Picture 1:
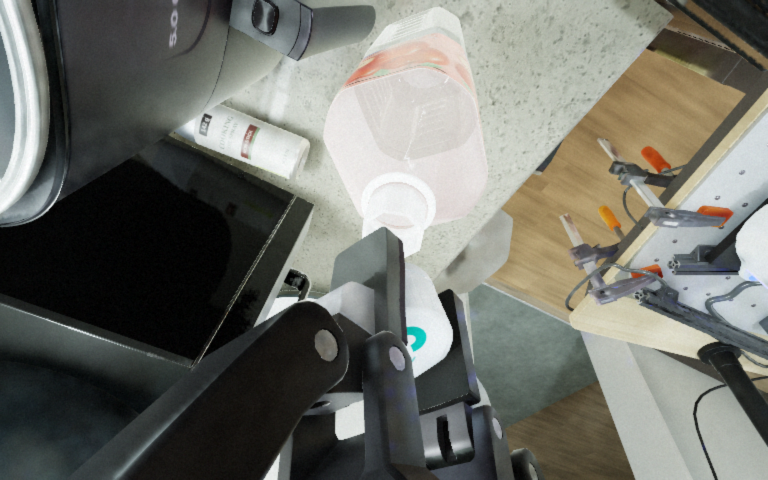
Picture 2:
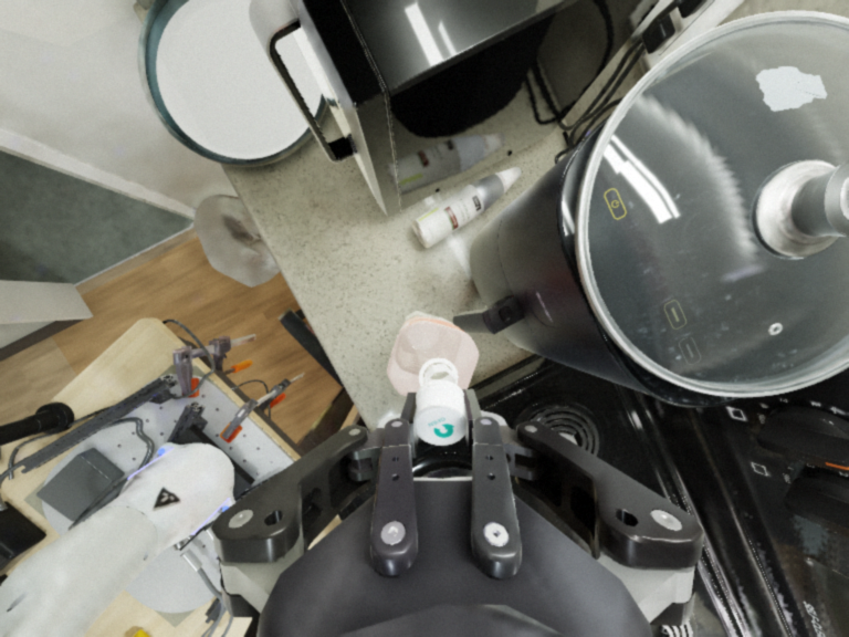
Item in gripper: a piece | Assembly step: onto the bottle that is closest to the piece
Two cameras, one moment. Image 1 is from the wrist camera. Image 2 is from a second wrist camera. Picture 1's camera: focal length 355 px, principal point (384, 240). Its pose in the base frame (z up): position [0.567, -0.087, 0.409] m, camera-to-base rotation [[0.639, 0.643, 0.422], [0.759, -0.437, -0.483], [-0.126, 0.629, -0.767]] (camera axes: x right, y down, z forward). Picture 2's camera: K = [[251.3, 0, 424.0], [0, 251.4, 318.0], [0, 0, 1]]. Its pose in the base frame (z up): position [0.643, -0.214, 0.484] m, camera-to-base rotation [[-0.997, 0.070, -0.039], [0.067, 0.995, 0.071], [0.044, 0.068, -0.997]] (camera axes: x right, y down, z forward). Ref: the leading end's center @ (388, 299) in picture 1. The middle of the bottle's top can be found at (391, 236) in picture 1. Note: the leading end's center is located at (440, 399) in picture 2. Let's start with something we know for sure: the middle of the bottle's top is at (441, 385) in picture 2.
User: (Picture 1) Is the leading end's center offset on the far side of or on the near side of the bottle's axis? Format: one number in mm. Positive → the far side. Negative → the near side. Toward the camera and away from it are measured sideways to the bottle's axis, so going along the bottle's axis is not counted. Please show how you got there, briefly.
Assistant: Picture 1: leading end at (388, 299), bottle at (391, 236)
Picture 2: leading end at (440, 399), bottle at (441, 385)
Let g be the gap along the axis, d the offset away from picture 1's camera, and s the offset to the right in picture 1
s ≈ 2.3 mm
In picture 1 it looks 20.9 mm out along the axis: 0.63 g + 0.78 d - 0.01 s = 20.9
In picture 2 it looks 8.1 mm out along the axis: 0.34 g - 0.82 d + 0.46 s = 8.1
Solving: g = 29.0 mm, d = 3.4 mm
=> 3.4
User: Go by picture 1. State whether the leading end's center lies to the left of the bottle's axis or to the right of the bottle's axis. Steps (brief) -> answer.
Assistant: Leading end at (388, 299), bottle at (391, 236)
Gap along the axis ≈ 29.0 mm
Pushed straight on, it lands at (396, 243)
Its miss has a component of 5.9 px right
Scale that way ≈ 2.54 px/mm
Offset = 5.9 / 2.54 = 2.3 mm
=> right
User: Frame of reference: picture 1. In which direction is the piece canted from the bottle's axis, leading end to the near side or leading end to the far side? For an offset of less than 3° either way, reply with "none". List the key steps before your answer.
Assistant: Leading end at (388, 299)
10 mm back along its center line: (393, 320)
If it were straight, that would be at (384, 323)
The difference has a component of 3.1 px to the near side
At about 2.0 px/mm, that's 3.1 / 2.0 = 1.6 mm
Its rear end leans asin(1.6 / 10) = 9° that way, so its leading end points to the far side
=> far side
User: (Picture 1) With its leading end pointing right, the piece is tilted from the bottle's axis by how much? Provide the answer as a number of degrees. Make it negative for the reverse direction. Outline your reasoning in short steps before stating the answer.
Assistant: Leading end at (388, 299)
10 mm back along its center line: (393, 320)
If it were straight, that would be at (384, 323)
The difference has a component of 8.9 px right
At about 3.22 px/mm, that's 8.9 / 3.22 = 2.8 mm
Its rear end leans asin(2.8 / 10) = 16° that way, so its leading end points left
=> -16
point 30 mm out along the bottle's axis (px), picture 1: (381, 293)
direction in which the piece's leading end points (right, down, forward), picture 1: [-0.17, -0.52, 0.83]
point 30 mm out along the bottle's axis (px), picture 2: (446, 401)
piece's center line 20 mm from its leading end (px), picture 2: (441, 424)
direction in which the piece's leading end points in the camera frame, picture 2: [0.03, -0.37, 0.93]
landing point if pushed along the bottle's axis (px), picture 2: (436, 384)
